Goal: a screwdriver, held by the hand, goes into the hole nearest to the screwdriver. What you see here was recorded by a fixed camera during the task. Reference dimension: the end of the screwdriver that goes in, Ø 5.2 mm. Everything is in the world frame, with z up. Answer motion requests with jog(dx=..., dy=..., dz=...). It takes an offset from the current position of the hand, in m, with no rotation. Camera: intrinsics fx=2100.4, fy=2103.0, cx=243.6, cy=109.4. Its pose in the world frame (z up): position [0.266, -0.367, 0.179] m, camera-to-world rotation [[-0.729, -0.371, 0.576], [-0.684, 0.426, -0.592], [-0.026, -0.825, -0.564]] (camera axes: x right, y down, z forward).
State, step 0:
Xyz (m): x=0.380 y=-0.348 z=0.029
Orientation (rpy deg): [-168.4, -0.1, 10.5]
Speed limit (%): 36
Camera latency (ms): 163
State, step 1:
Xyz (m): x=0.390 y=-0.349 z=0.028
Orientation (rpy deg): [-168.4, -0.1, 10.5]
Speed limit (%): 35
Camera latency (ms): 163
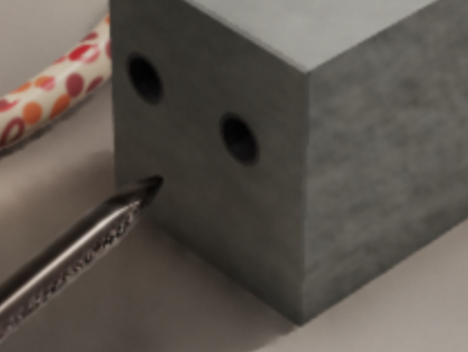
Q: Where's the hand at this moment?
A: x=0.390 y=-0.349 z=0.028

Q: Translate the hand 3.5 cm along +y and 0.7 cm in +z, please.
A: jog(dx=0.000, dy=0.035, dz=0.007)

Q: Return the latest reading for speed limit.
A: 35%

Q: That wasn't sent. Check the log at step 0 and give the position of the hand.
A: x=0.380 y=-0.348 z=0.029
